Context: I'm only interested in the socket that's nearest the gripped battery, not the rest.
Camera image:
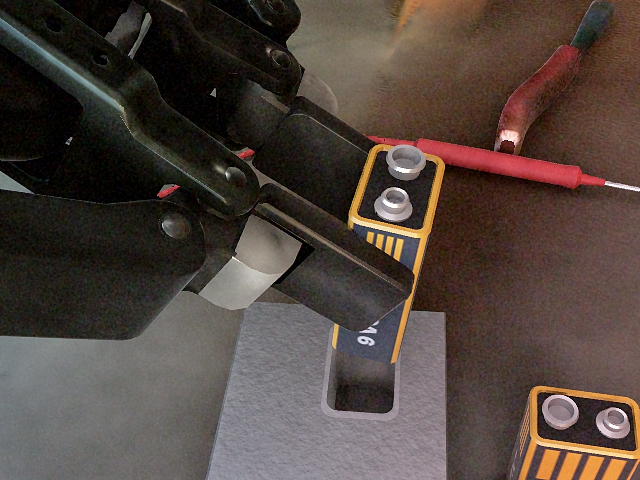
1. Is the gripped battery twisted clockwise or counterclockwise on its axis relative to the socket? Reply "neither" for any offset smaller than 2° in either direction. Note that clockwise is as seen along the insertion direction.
clockwise
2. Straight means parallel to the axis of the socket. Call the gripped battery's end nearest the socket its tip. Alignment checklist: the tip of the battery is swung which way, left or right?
left
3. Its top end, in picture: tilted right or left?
right
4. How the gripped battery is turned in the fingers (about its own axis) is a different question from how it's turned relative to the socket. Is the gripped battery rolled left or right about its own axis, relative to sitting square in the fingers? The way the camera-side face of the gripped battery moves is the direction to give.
left
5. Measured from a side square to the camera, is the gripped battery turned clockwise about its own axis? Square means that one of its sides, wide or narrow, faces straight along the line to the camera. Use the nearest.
yes
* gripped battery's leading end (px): (373, 318)
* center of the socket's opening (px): (362, 368)
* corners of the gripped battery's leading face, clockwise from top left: (352, 273), (414, 288), (396, 367), (328, 350)
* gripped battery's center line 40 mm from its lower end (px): (395, 203)
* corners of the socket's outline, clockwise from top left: (334, 327), (396, 331), (393, 414), (325, 409)
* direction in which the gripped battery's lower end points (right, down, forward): [-0.07, 0.69, 0.72]
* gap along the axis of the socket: 22 mm
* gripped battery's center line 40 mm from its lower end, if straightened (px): (375, 201)
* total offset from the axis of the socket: 3 mm
